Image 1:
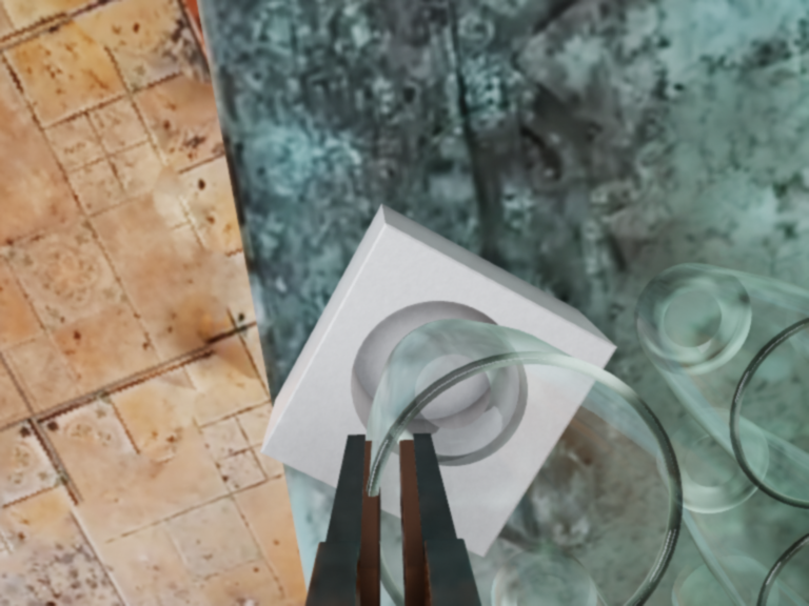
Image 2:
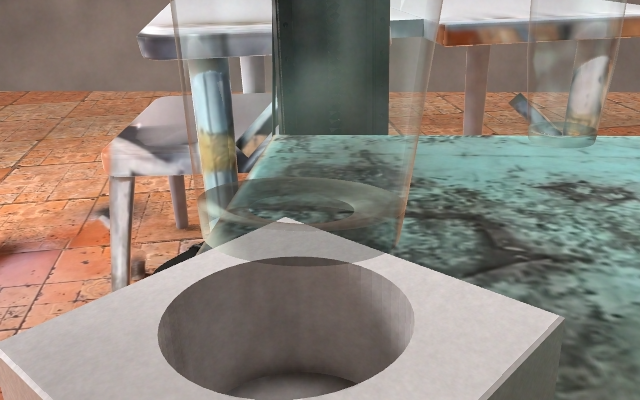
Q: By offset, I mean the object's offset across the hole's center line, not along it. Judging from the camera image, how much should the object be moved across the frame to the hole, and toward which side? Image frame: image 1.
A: 4.1 mm toward the left
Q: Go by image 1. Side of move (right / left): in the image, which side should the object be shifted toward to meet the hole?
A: Left
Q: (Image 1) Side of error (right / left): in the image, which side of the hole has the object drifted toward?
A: Right
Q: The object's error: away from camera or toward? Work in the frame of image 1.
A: Toward the camera.
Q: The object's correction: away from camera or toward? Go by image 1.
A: Away from the camera.
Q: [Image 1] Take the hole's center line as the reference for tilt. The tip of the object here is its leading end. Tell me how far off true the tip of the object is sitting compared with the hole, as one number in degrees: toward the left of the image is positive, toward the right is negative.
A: 3.9°
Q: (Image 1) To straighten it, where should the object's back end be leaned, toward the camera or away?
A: It should be leaned away from the camera.
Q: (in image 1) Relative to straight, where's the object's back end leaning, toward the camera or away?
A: It's leaning toward the camera.
